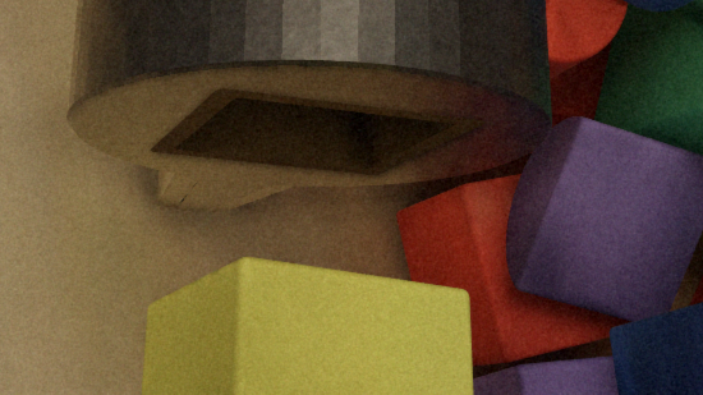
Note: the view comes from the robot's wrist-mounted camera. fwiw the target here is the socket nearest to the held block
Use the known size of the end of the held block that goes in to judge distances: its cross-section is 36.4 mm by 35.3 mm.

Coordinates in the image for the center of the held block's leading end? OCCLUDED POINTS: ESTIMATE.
(302, 295)
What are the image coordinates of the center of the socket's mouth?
(308, 137)
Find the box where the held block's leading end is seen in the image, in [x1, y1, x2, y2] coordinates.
[145, 252, 472, 328]
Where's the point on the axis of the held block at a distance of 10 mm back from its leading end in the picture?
(301, 363)
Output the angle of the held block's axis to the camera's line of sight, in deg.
77°
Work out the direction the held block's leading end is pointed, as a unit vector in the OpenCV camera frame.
[0.02, -0.90, 0.43]
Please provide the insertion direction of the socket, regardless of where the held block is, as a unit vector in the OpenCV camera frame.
[0.02, -0.94, 0.34]
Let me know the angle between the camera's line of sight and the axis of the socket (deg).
76°
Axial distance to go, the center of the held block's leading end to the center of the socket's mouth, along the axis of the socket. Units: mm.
28.1 mm
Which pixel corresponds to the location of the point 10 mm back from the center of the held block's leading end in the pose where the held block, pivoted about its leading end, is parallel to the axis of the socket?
(301, 364)
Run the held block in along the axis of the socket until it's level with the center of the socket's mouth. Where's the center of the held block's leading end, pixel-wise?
(306, 112)
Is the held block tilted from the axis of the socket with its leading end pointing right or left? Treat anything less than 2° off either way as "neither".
neither
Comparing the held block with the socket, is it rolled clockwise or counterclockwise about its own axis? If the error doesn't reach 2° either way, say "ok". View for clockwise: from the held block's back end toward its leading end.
clockwise
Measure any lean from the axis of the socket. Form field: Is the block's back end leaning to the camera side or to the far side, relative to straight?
The back end leans 6° to the camera side.
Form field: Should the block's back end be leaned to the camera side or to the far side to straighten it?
The back end should be leaned 6° to the far side.
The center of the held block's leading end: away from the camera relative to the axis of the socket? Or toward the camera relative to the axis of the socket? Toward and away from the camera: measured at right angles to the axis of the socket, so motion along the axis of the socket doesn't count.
toward
